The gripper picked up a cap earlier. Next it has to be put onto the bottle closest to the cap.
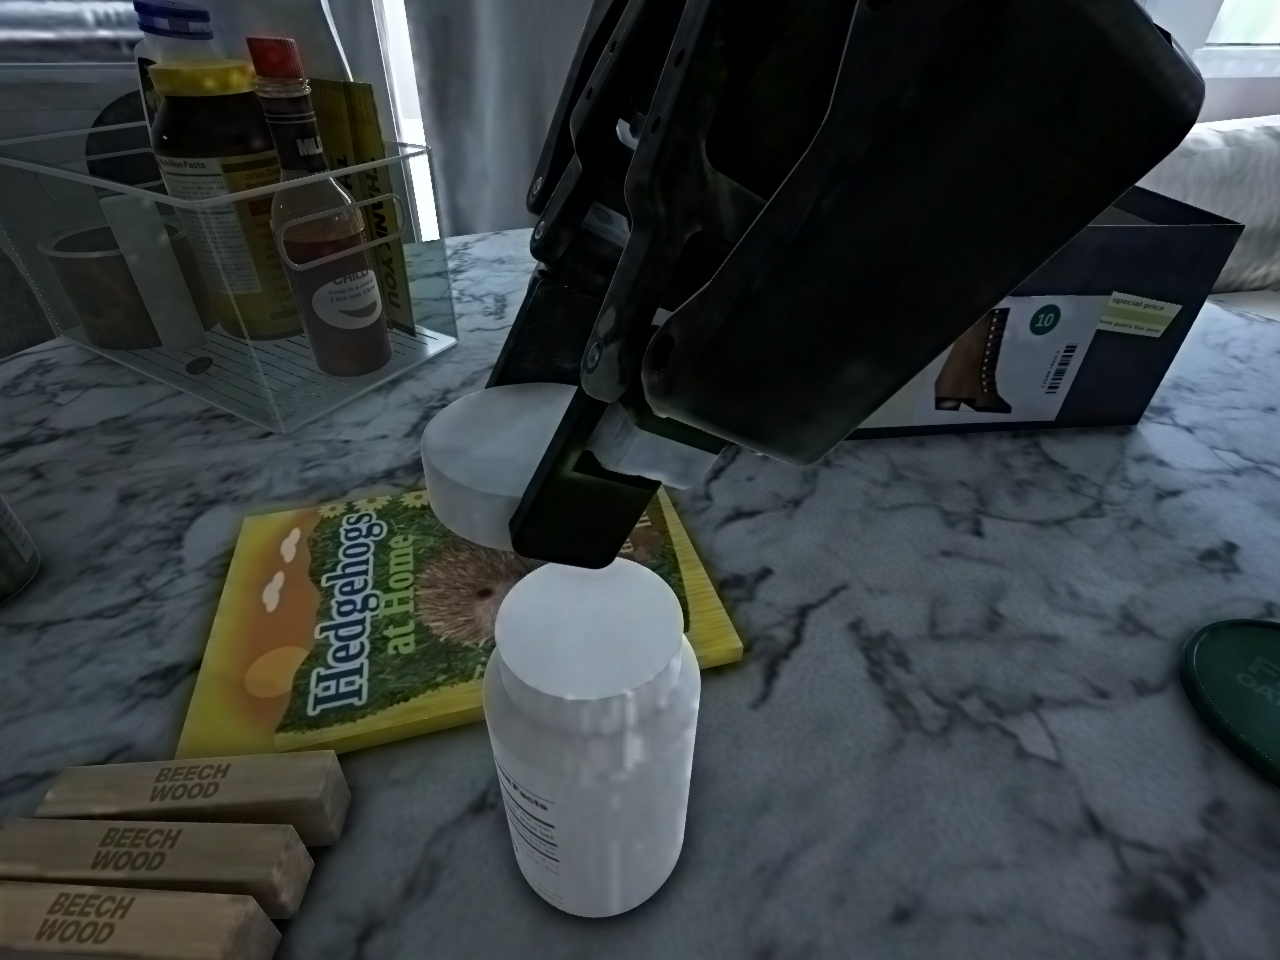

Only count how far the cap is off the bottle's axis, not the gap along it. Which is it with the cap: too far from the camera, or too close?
Too far from the camera, 22 mm.

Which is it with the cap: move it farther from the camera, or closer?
Move it closer to the camera, 22 mm.
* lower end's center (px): (537, 481)
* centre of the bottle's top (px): (589, 618)
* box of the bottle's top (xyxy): [494, 554, 681, 699]
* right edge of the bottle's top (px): (682, 609)
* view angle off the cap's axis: 54.0°
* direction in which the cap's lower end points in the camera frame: [-0.06, 0.81, 0.58]
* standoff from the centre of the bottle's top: 22 mm
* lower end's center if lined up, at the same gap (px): (586, 544)
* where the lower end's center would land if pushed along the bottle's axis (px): (544, 553)
